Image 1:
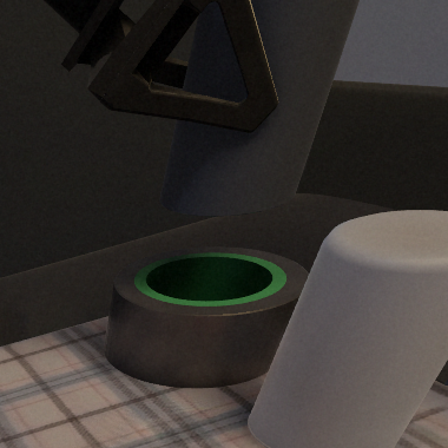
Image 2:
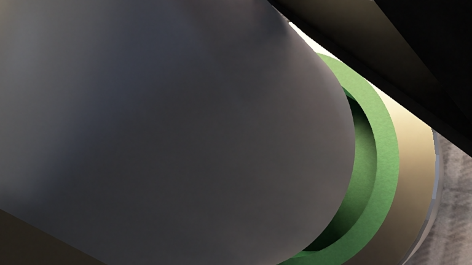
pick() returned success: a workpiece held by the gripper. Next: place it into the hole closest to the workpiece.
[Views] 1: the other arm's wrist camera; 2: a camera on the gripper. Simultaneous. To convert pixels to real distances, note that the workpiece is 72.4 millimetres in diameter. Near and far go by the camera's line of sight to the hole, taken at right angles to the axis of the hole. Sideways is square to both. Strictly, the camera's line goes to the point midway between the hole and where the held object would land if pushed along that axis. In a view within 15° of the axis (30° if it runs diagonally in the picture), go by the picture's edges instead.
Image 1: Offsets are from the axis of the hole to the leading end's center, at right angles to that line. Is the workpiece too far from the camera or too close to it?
Too close to the camera, by 2.4 mm.
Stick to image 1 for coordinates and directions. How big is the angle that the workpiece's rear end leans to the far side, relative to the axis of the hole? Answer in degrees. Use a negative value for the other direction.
-1.1
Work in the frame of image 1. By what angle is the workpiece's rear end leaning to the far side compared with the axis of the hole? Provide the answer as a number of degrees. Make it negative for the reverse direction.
-1.1
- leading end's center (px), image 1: (224, 195)
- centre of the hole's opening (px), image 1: (207, 277)
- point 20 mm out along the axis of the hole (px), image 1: (215, 245)
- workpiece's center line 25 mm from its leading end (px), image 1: (238, 145)
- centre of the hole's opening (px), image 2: (278, 160)
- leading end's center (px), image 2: (232, 146)
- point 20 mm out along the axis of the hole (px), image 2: (259, 155)
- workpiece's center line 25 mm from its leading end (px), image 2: (190, 133)
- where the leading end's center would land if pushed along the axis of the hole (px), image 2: (287, 161)
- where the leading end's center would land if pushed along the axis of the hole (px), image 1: (202, 279)
